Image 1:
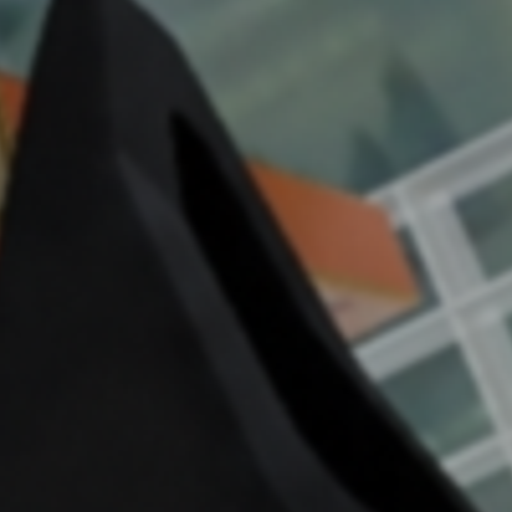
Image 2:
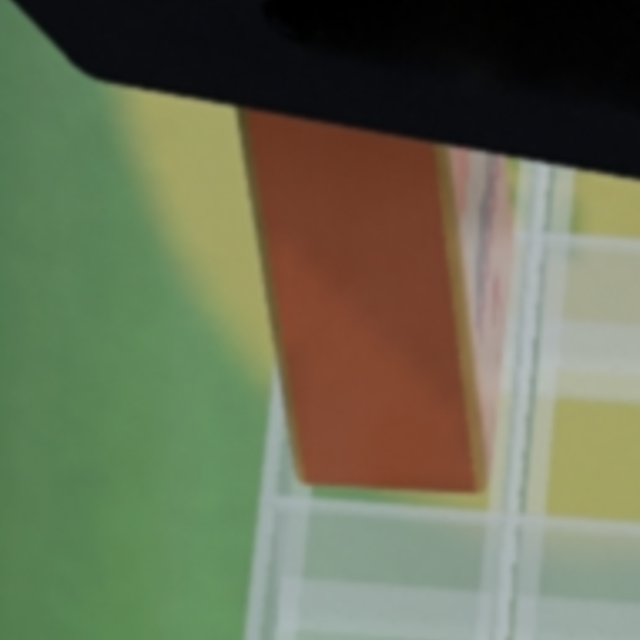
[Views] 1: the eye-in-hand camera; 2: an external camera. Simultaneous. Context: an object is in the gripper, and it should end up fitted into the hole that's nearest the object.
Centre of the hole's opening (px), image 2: (404, 366)
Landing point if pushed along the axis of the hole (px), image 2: (405, 374)
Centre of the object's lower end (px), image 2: (405, 360)
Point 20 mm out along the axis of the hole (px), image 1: (286, 273)
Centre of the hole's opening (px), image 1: (343, 285)
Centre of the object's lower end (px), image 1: (335, 288)

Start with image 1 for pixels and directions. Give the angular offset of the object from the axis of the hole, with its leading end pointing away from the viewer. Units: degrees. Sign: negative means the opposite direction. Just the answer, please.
-6

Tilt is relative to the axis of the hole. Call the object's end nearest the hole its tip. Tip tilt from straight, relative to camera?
6° toward the camera.

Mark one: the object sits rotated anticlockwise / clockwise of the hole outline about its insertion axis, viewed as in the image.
clockwise

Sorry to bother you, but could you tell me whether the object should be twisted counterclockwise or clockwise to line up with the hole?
Counterclockwise
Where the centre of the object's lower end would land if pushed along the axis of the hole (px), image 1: (339, 289)
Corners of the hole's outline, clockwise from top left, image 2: (304, 228), (525, 242), (506, 506), (281, 492)
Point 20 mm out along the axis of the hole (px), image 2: (407, 174)
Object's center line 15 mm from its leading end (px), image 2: (388, 234)
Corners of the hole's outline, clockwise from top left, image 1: (248, 267), (391, 192), (441, 304), (294, 381)

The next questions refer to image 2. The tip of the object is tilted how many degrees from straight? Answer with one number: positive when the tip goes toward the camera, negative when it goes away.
-4°

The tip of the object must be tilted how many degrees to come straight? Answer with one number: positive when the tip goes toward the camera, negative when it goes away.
+4°
